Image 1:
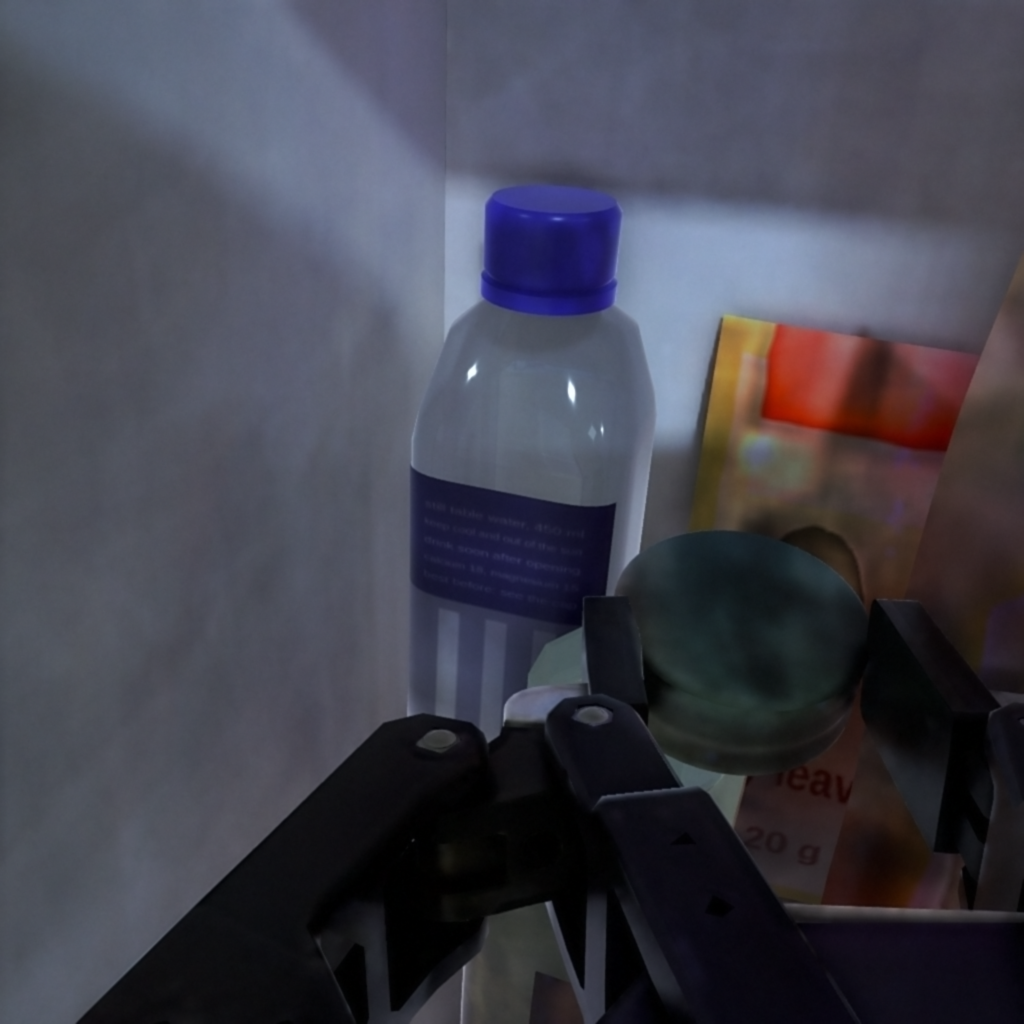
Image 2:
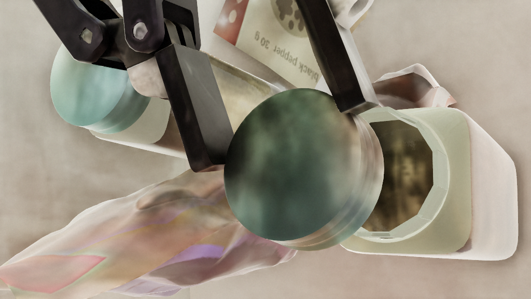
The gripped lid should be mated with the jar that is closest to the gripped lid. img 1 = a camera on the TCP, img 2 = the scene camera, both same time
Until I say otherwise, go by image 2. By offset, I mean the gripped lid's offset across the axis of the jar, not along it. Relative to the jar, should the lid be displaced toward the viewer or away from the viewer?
Toward the viewer

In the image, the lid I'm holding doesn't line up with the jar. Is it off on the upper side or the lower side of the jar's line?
lower

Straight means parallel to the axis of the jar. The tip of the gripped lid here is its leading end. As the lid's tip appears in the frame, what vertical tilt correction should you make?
Tip tilted up

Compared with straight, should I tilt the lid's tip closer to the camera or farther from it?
Farther from the camera.

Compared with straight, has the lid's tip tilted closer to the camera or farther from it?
Closer to the camera.

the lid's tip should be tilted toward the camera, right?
no
